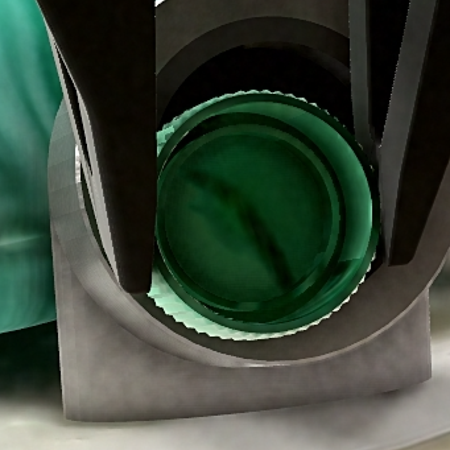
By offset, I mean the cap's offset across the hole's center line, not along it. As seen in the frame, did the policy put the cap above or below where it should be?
Below
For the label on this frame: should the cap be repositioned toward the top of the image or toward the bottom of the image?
Top
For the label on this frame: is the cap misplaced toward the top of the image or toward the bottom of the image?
Bottom
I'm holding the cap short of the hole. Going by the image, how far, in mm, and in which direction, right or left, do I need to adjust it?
8 mm, right
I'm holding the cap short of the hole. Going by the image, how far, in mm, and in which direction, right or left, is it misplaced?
8 mm, left
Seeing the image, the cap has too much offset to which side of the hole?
The left
